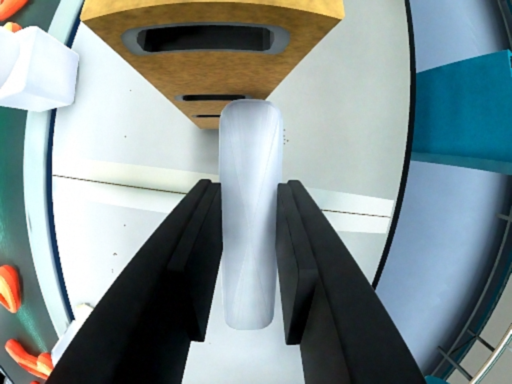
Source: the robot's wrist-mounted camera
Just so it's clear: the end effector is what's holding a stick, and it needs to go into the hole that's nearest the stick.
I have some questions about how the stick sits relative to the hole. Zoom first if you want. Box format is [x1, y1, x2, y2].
[120, 80, 370, 330]
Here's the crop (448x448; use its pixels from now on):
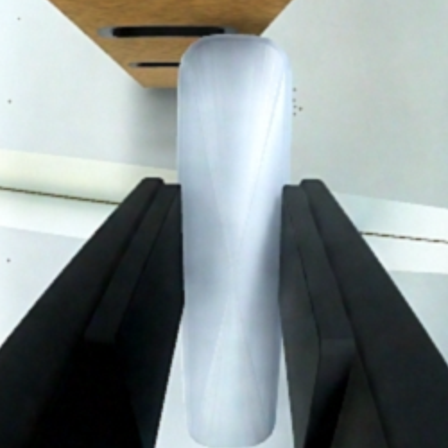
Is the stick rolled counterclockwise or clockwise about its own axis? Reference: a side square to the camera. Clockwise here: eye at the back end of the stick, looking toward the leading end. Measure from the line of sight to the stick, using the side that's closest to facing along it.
Clockwise
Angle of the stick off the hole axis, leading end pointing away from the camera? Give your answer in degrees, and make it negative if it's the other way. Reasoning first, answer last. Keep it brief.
If it were straight, the stick would be seen about 77° from end-on
It's seen about 76° from end-on
Its back end leans 77 - 76 = 1° closer to the camera, so its leading end points farther from the camera
=> 1
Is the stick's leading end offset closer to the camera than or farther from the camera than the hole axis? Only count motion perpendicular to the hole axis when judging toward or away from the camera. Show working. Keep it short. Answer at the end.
Leading end at [236, 35], hole at [167, 31]
Gap along the axis ≈ 1.3 mm
Pushed straight in, it lands at [236, 28]
Its miss has a component of 4.4 px closer to the camera
Scale that way ≈ 1.23 px/mm
Offset = 4.4 / 1.23 = 3.6 mm
=> Closer
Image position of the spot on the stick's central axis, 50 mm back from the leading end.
[232, 300]
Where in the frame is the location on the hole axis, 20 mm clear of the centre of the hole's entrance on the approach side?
[165, 135]
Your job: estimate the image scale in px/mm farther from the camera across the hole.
1.2
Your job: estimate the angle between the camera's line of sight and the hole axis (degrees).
77 degrees
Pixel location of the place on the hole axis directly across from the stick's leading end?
[167, 38]
